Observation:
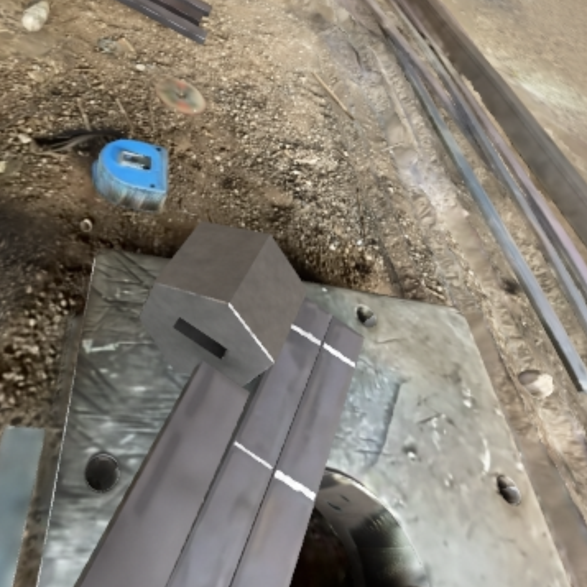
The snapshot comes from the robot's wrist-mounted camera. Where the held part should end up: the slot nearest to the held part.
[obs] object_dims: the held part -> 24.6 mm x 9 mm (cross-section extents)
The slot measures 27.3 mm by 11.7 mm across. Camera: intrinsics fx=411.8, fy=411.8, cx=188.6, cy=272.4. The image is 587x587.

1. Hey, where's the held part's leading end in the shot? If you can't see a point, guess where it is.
[222, 378]
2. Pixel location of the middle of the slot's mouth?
[200, 338]
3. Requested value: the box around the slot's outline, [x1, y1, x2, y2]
[172, 316, 230, 359]
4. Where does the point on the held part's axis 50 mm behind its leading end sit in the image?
[166, 492]
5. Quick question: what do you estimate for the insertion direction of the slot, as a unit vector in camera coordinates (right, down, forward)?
[0.48, -0.66, 0.58]
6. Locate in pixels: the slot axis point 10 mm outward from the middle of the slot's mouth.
[190, 355]
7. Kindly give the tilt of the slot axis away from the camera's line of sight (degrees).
61°
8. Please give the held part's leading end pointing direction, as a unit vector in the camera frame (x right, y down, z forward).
[0.45, -0.67, 0.59]
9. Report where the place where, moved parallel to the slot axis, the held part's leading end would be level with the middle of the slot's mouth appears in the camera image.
[233, 357]
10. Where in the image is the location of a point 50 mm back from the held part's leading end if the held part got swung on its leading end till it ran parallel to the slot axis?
[163, 490]
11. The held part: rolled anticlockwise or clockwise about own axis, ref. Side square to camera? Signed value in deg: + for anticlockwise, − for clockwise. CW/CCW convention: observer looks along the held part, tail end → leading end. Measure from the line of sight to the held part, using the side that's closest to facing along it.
-14
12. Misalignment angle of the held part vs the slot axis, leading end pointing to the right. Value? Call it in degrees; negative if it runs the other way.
-1
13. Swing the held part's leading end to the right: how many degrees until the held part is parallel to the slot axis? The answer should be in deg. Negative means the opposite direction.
1
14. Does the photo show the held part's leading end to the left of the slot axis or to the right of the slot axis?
Right
